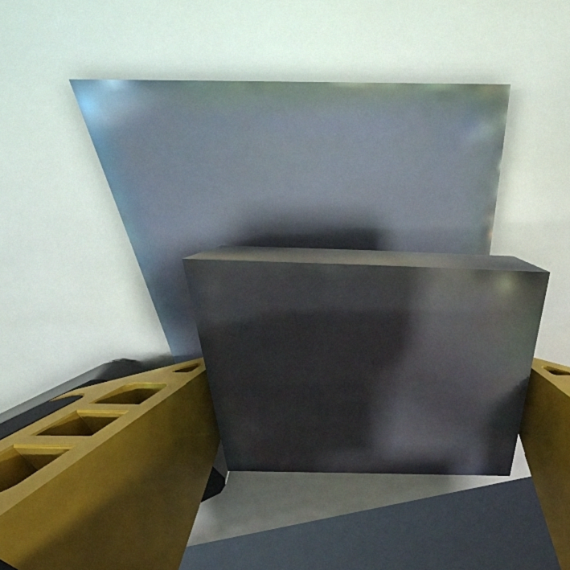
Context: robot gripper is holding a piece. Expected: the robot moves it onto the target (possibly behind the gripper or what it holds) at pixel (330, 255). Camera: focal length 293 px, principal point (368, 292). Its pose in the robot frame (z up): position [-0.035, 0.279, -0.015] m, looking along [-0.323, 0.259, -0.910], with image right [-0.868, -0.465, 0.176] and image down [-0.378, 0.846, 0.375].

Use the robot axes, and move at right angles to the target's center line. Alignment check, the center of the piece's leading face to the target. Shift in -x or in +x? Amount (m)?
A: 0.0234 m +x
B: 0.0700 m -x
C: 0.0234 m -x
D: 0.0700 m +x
A

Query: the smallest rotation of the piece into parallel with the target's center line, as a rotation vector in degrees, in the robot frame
[2, -11, 0]

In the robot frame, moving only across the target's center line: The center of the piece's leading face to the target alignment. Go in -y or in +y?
-y

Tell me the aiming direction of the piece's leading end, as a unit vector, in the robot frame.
[-0.19, -0.03, -0.98]

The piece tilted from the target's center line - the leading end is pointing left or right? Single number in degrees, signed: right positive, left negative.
9

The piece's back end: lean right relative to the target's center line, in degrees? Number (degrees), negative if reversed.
-9

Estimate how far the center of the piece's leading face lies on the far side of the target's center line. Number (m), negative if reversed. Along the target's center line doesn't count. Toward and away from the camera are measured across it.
0.0313

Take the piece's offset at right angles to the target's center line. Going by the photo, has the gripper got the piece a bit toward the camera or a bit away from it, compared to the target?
A bit away from the camera, 31.3 mm.

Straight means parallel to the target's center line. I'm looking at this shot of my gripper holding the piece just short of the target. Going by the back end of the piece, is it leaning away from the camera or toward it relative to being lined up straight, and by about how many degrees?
Toward the camera, 6°

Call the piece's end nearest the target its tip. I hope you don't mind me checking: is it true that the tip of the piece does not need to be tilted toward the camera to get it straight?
No

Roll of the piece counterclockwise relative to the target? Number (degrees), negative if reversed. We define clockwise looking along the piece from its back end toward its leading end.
-3

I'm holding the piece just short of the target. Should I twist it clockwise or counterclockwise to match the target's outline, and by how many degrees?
Counterclockwise, 3 degrees.

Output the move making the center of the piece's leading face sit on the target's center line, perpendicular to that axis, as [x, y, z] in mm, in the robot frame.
[23.4, -21.1, 0.0]
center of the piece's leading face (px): (367, 346)
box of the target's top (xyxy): [68, 78, 512, 398]
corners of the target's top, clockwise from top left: (68, 78), (512, 78), (478, 355), (184, 398)
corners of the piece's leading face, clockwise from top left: (221, 245), (517, 249), (486, 428), (247, 424)
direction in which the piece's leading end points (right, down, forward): [0.01, -0.32, 0.95]
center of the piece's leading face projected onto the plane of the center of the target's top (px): (362, 330)
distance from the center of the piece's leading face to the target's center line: 0.0315 m
